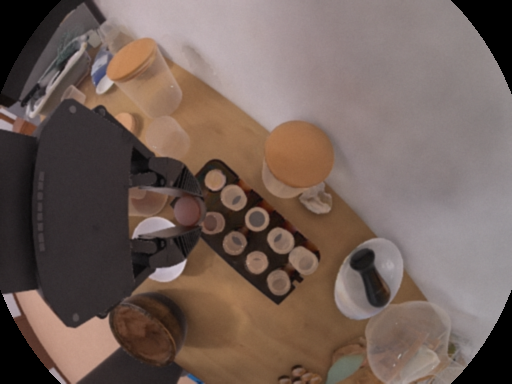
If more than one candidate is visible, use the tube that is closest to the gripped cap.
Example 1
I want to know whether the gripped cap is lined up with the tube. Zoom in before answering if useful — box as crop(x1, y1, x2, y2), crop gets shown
crop(150, 160, 250, 260)
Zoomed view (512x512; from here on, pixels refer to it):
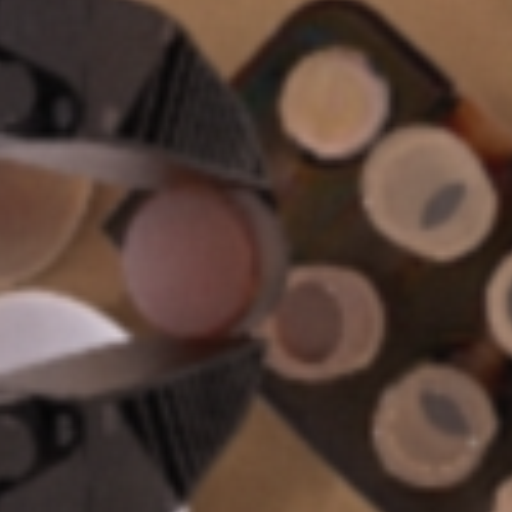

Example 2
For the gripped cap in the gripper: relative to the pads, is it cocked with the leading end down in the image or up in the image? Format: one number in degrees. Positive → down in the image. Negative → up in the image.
-1

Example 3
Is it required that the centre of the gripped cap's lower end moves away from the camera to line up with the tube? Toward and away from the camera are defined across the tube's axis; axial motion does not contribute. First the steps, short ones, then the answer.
Leading end at (219, 260), tube at (300, 323)
Gap along the axis ≈ 38.2 mm
Pushed straight on, it lands at (272, 267)
Its miss has a component of 29.6 px away from the camera
Scale that way ≈ 4.03 px/mm
Offset = 29.6 / 4.03 = 7.3 mm
Answer: no

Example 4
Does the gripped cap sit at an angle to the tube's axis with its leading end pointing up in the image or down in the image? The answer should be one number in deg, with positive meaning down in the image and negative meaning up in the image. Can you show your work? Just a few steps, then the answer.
Leading end at (219, 260)
10 mm back along its center line: (198, 261)
If it were straight, that would be at (202, 257)
The difference has a component of 4.2 px down in the image
At about 5.26 px/mm, that's 4.2 / 5.26 = 0.8 mm
Its tail end leans asin(0.8 / 10) = 5° that way, so its leading end points up in the image
Answer: -5

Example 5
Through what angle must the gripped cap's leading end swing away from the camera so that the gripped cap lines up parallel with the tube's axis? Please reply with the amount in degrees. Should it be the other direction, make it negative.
+5

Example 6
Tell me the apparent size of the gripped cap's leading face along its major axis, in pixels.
155 px

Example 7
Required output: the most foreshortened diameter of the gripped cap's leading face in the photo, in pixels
138 px

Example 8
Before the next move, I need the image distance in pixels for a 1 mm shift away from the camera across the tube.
4.1

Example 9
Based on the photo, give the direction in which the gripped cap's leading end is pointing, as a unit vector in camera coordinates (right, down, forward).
[0.08, 0.06, 0.99]

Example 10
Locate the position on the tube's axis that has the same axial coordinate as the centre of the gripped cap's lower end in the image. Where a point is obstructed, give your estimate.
(252, 327)
